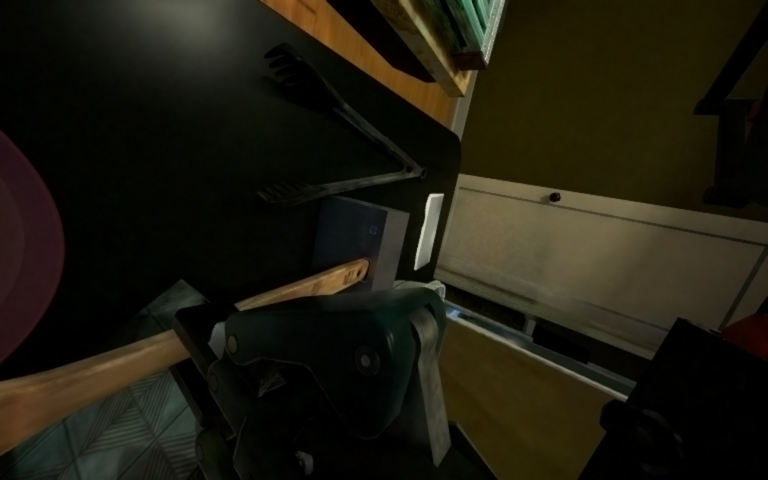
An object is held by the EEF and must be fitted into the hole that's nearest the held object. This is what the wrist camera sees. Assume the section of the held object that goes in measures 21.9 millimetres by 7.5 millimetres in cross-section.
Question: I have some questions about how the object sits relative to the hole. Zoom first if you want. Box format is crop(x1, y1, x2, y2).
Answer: crop(290, 220, 390, 320)
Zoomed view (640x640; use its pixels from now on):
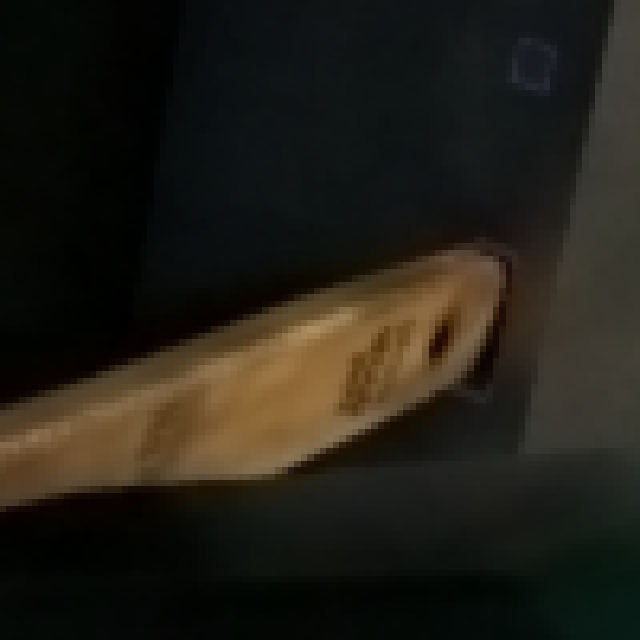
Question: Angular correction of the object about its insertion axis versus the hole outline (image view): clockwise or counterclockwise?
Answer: counterclockwise
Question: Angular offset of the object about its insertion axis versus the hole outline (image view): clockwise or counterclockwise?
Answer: clockwise
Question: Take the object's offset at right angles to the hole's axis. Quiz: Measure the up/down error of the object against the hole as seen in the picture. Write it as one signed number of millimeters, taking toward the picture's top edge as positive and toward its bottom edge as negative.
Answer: +3 mm
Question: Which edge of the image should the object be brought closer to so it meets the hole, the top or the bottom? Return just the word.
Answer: bottom
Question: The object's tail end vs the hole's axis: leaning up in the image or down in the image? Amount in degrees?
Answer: down, 5°
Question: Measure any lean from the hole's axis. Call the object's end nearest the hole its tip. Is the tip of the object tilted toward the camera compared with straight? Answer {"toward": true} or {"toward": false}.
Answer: {"toward": false}
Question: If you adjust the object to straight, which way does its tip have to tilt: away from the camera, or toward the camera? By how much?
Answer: Toward the camera, 11 degrees
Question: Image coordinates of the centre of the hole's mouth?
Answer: (480, 321)
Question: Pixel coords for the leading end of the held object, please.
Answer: (478, 305)
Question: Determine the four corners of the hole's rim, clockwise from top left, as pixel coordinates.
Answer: (472, 244), (516, 261), (487, 397), (445, 378)
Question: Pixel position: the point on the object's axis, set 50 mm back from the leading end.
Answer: (316, 375)
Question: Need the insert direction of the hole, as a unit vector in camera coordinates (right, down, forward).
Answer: [0.55, -0.04, 0.84]
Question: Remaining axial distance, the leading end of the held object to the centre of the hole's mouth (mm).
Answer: 1 mm
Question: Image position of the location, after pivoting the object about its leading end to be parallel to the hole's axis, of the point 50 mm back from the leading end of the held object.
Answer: (253, 354)
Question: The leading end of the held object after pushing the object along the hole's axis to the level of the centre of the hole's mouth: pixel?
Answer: (482, 304)
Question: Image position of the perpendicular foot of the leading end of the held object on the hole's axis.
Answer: (476, 322)
